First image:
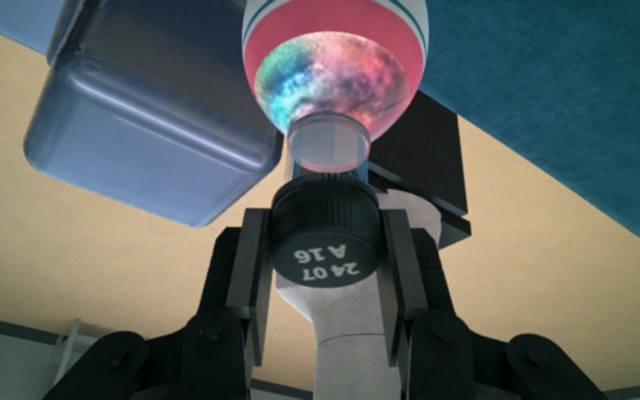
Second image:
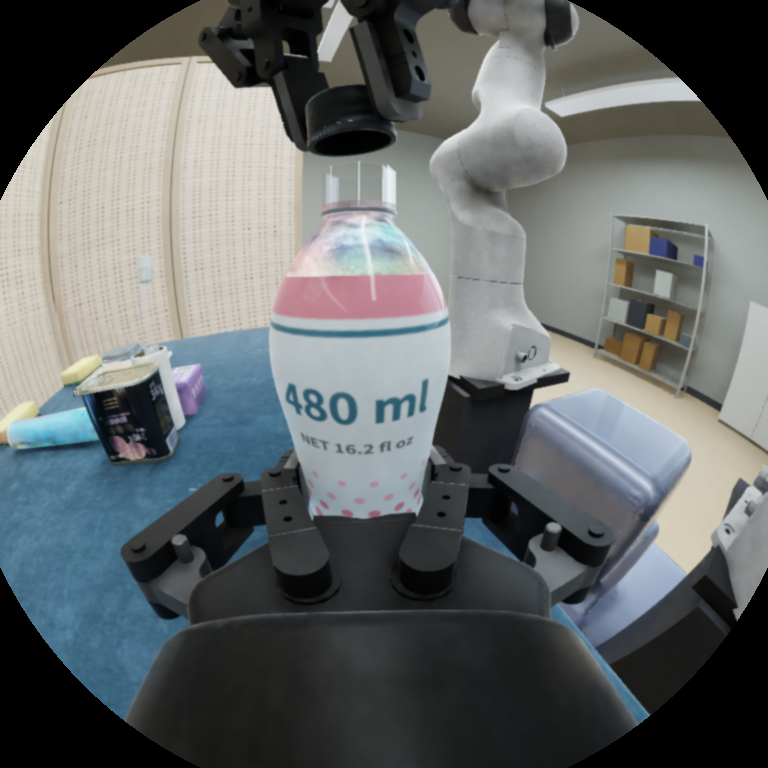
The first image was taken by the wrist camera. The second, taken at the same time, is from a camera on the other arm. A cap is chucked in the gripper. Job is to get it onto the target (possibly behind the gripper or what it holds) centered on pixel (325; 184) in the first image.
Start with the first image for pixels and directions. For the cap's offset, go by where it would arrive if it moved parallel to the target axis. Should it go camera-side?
No.
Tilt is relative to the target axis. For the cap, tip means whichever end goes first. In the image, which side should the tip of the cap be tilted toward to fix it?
Right
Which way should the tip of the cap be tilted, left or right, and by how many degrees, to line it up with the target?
Right, 3.3 degrees
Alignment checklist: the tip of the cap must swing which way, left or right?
right
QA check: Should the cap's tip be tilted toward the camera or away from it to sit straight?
The tip should be tilted 6.5° toward the camera.
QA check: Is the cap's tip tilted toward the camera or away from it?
The tip is tilted 6.5° away from the camera.
